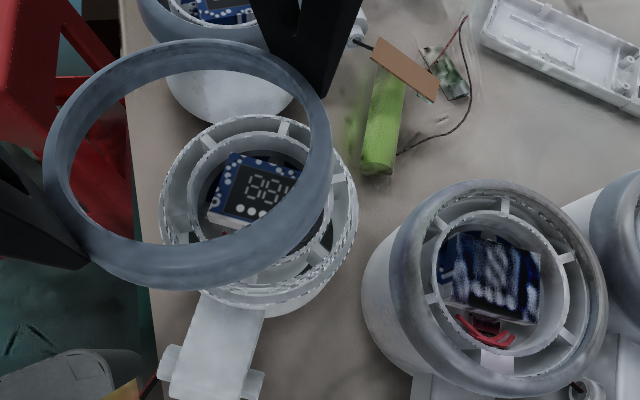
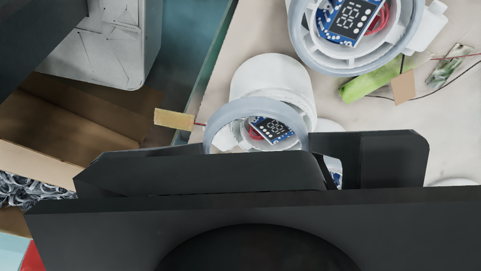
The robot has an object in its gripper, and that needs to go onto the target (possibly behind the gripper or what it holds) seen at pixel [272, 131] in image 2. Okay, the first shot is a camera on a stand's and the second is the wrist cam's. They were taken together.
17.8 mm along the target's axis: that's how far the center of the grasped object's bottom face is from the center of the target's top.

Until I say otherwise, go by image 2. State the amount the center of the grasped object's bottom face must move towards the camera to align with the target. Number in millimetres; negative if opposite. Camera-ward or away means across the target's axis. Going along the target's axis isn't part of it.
-8.7
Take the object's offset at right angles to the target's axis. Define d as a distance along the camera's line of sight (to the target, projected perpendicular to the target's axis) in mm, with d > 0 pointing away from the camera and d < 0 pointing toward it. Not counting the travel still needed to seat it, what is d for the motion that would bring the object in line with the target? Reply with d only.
8.7
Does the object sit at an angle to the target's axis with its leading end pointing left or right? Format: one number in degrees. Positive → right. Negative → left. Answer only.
-1
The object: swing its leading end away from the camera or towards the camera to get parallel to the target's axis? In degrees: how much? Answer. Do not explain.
towards, 8 degrees
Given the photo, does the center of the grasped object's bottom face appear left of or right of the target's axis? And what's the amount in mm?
left, 10.0 mm
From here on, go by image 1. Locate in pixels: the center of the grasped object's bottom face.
(202, 161)
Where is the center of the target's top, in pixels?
(261, 193)
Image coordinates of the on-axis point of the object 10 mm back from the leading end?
(191, 134)
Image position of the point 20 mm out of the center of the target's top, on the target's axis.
(260, 161)
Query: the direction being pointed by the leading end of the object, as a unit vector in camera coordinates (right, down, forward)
[-0.04, 0.47, 0.88]
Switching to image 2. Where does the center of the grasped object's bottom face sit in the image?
(255, 142)
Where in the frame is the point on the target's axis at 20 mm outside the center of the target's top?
(273, 155)
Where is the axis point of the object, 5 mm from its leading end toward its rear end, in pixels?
(255, 147)
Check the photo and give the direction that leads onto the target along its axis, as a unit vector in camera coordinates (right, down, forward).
[0.04, -0.70, 0.71]
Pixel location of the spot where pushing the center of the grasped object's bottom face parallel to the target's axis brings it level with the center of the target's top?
(255, 121)
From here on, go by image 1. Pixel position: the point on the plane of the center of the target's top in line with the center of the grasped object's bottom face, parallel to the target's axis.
(211, 190)
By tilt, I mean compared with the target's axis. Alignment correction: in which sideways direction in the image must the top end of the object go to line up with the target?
Right
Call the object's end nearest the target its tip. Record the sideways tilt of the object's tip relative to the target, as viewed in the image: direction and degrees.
Right, 3°
